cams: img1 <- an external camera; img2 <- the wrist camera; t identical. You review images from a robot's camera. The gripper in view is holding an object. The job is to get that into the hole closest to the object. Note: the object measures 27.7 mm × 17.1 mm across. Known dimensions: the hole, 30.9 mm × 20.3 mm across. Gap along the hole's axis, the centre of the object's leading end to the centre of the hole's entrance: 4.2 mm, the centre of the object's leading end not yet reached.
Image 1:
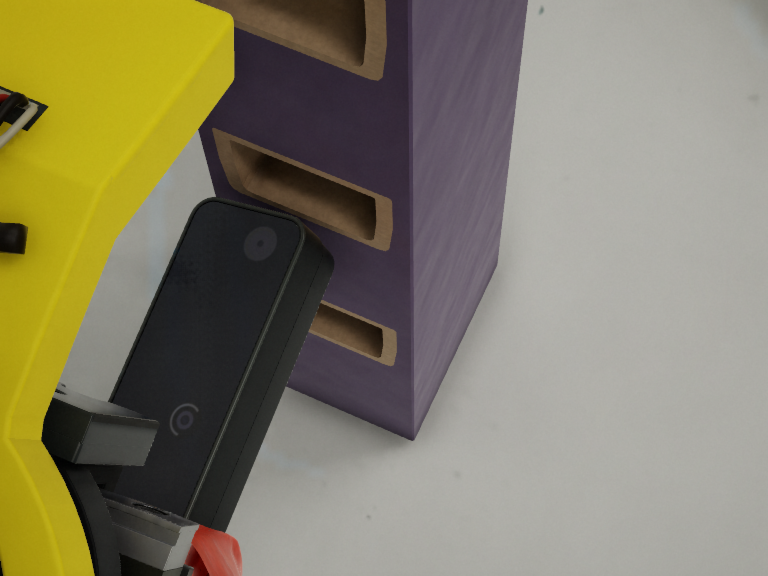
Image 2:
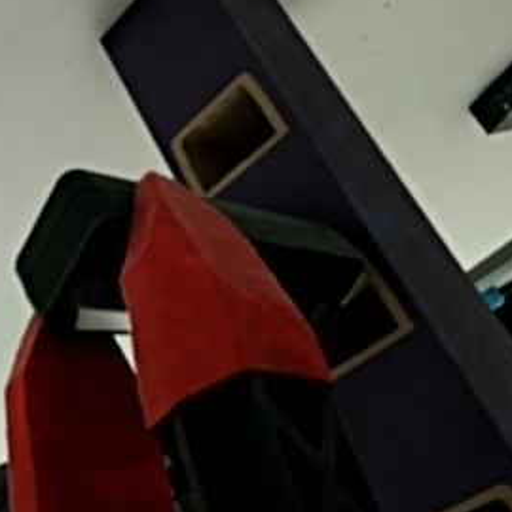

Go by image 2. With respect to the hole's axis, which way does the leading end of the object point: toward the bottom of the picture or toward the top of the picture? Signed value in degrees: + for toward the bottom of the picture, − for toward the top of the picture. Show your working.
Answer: Leading end at (324, 281)
50 mm back along its center line: (195, 264)
If it were straight, that would be at (217, 289)
The difference has a component of 28.8 px toward the top of the picture
At about 4.62 px/mm, that's 28.8 / 4.62 = 6.2 mm
Its rear end leans asin(6.2 / 50) = 7° that way, so its leading end points toward the bottom of the picture
So: 7
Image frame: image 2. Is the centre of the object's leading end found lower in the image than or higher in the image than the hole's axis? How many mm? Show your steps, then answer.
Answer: Leading end at (324, 281), hole at (334, 323)
Gap along the axis ≈ 4.2 mm
Pushed straight in, it lands at (331, 280)
Its miss has a component of 42.9 px toward the top of the picture
Scale that way ≈ 3.7 px/mm
Offset = 42.9 / 3.7 = 11.6 mm
So: 11.6 mm higher
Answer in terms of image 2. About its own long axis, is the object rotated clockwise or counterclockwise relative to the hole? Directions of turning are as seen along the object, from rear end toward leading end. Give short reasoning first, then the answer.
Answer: Across its leading end, its midline runs from (300, 316) to (349, 244)
Matched to the hole, that would run from (292, 305) to (358, 255)
So it's rolled about 19° counterclockwise
So: Counterclockwise
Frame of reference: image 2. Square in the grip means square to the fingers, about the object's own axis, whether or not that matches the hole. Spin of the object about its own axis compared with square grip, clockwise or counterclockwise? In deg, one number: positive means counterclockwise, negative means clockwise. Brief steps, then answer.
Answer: Across its leading end, its midline runs from (300, 316) to (349, 244)
Square in the fingers, that would run from (292, 305) to (357, 254)
So it's rolled about 18° counterclockwise
So: 18
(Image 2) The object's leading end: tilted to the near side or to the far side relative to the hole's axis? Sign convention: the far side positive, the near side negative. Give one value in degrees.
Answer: -6
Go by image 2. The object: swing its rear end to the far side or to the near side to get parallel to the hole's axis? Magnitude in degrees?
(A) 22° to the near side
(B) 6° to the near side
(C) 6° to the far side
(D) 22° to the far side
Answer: B
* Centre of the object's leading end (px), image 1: (273, 222)
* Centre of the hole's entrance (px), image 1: (305, 192)
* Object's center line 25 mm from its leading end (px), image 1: (225, 335)
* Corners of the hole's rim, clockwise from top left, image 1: (229, 139), (375, 198), (377, 244), (240, 188)
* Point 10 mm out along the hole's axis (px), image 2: (317, 326)
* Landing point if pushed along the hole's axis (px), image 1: (282, 205)
